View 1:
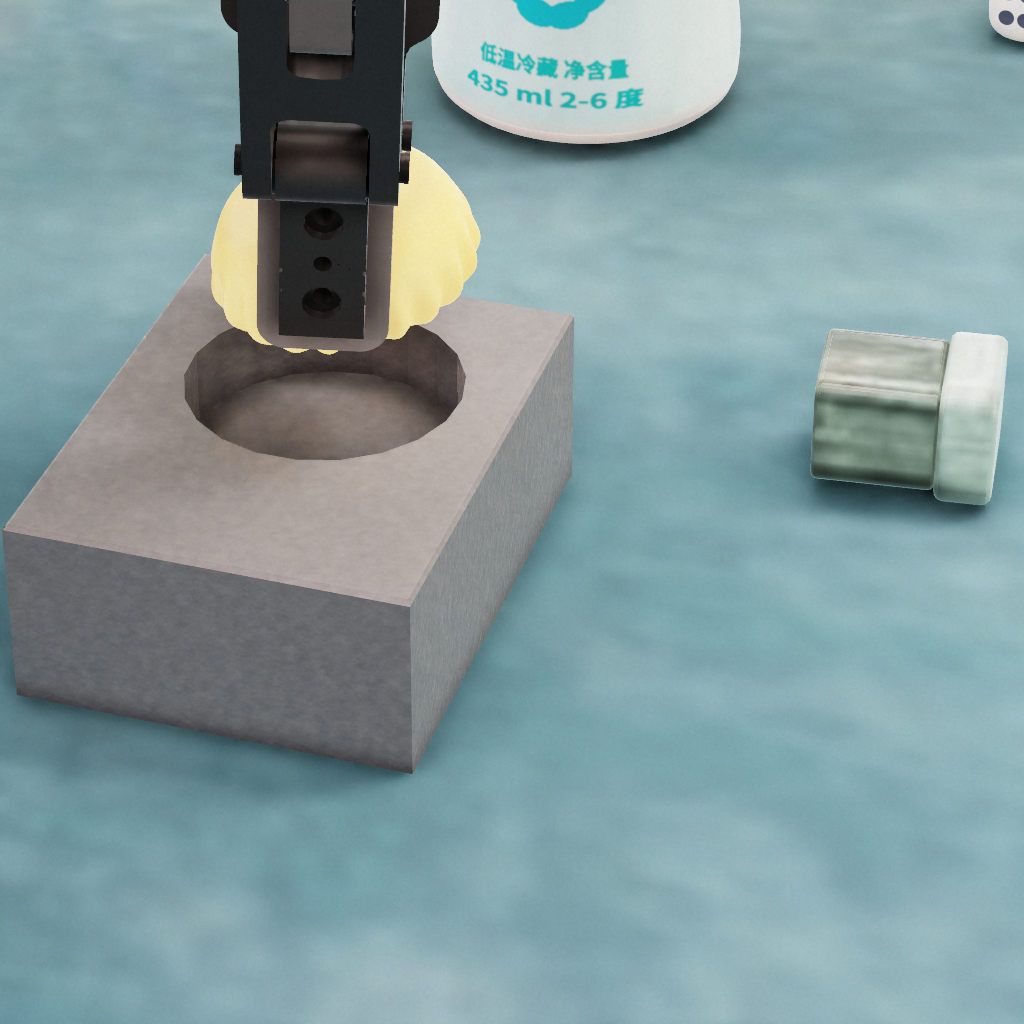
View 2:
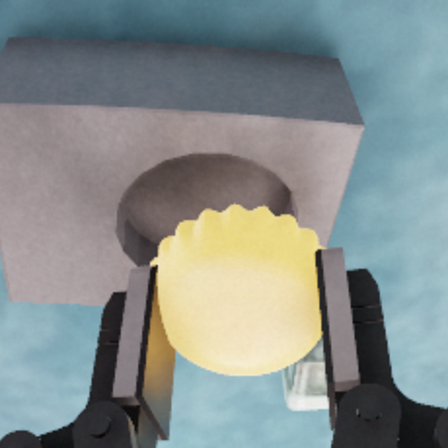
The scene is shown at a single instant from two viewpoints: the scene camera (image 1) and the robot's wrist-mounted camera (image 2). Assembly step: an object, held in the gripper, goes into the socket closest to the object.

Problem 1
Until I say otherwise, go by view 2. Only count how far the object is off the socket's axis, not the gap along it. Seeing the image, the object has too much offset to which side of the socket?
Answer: The right

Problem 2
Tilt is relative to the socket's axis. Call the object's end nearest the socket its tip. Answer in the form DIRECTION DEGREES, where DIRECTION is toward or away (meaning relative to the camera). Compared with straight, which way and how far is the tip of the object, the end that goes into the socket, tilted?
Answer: away 9

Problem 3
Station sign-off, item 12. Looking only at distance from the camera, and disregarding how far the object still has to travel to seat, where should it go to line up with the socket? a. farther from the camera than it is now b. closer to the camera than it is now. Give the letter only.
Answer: b

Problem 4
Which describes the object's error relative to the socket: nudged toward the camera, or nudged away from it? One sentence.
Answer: It's nudged away from the camera.

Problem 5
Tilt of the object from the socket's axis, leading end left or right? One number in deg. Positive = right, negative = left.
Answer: 6

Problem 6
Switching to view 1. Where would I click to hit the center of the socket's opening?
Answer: [324, 381]

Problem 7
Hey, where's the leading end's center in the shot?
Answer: [350, 280]

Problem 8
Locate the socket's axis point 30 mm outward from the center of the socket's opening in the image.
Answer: [320, 232]

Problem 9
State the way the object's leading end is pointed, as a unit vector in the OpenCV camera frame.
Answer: [0.17, 0.76, 0.62]

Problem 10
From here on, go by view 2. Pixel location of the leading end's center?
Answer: [243, 275]

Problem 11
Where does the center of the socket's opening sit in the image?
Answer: [206, 226]

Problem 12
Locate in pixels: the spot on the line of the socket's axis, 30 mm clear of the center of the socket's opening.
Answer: [211, 313]

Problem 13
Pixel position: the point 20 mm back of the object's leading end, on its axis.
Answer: [240, 329]

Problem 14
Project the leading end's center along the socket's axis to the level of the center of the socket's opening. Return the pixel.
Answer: [239, 233]

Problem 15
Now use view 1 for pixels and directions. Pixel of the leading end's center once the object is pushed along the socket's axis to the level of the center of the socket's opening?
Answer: [352, 356]
